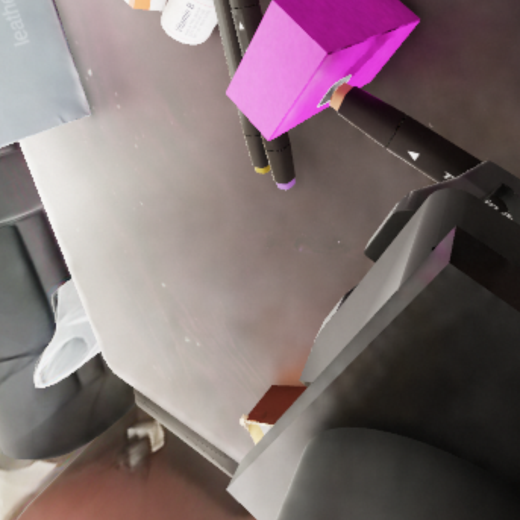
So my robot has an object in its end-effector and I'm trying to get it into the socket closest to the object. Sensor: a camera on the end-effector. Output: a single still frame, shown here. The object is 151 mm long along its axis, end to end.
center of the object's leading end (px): [336, 92]
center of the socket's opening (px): [334, 90]
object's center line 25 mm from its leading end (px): [385, 124]
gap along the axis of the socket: 1.8 mm
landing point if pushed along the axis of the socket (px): [333, 89]
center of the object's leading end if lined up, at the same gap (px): [337, 93]

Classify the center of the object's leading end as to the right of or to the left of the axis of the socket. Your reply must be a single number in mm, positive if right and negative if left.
-0.1

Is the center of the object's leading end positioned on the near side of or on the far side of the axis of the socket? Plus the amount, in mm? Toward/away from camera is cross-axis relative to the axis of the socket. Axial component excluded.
Hard to tell from this view: somewhere between 7.0 mm to the near side and 7.0 mm to the far side. A closer look or another angle would help.

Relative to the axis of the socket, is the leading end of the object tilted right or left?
left

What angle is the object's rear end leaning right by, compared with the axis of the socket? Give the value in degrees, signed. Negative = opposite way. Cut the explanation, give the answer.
12
